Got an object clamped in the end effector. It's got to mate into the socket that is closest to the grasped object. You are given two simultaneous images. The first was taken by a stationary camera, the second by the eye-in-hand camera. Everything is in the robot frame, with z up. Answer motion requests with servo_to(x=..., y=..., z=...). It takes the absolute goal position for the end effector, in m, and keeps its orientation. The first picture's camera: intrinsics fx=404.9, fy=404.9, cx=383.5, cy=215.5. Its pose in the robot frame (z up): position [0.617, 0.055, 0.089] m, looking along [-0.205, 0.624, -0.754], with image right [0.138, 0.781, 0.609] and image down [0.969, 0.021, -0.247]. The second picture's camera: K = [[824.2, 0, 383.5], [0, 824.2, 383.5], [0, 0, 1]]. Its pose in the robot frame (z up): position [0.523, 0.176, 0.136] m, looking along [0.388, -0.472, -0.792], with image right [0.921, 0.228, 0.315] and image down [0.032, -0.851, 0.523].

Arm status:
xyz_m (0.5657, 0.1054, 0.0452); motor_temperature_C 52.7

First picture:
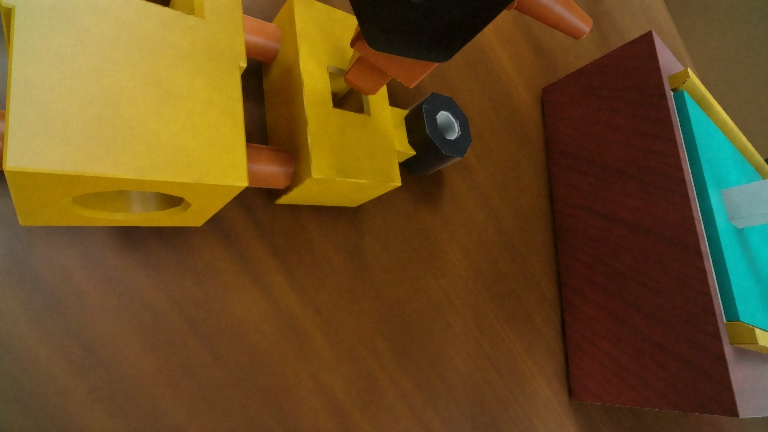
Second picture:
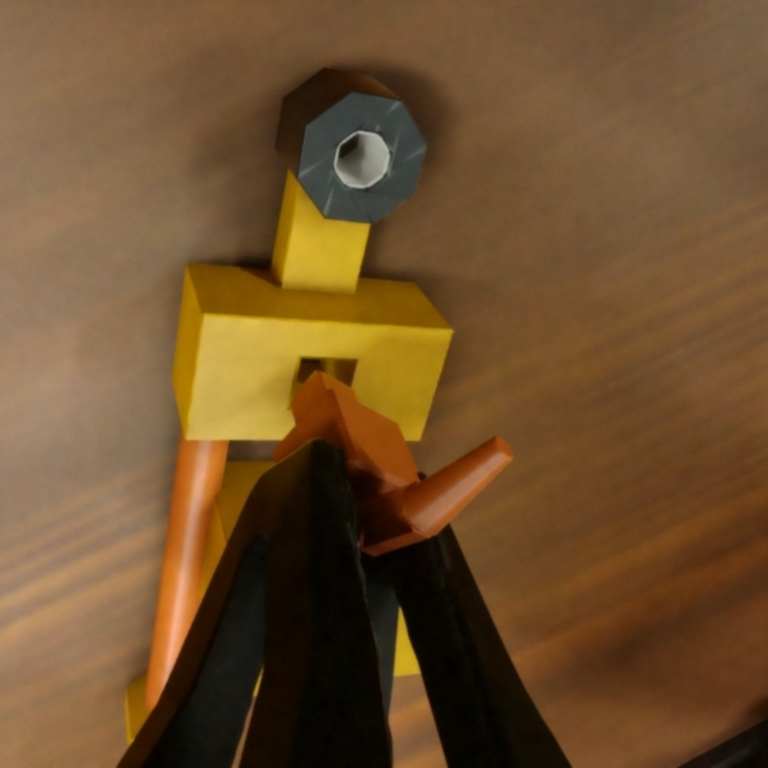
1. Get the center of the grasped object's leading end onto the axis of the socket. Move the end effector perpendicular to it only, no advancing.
servo_to(x=0.5672, y=0.1045, z=0.0452)
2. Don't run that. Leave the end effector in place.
servo_to(x=0.5657, y=0.1054, z=0.0452)
